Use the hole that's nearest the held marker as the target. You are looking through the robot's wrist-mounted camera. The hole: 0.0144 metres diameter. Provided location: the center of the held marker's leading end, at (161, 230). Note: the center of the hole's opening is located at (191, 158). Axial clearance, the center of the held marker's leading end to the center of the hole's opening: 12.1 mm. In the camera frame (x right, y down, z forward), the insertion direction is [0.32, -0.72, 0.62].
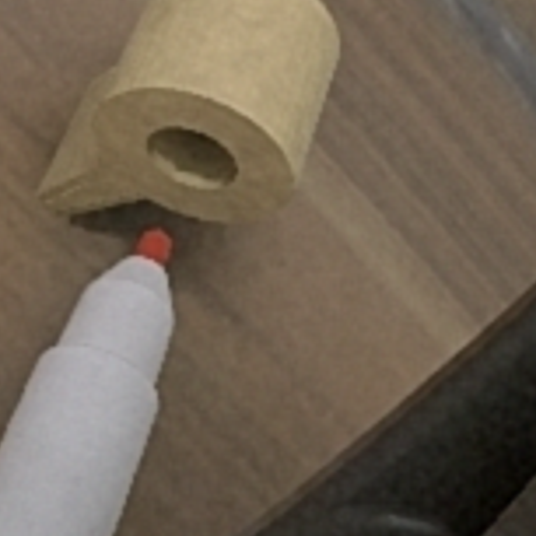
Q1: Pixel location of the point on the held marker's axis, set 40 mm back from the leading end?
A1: (62, 472)
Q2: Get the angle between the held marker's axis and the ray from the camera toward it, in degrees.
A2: 51°
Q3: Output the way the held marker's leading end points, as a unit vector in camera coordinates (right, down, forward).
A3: [0.28, -0.62, 0.73]
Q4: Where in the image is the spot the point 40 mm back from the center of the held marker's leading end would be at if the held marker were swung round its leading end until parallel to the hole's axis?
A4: (55, 492)
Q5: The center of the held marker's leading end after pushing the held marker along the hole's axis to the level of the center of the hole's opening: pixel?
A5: (187, 165)
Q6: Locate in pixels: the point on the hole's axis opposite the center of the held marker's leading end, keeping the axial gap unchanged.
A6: (165, 224)
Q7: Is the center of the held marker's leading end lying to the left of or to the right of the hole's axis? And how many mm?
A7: Left, 0.2 mm
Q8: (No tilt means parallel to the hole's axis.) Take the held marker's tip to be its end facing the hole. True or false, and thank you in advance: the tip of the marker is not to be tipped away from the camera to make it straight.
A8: True
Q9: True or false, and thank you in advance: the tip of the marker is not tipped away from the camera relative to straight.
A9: False
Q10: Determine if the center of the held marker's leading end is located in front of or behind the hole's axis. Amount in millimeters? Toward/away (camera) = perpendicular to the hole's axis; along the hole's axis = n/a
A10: Behind, 2.2 mm
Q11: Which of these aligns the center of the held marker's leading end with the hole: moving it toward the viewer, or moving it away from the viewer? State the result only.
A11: Toward
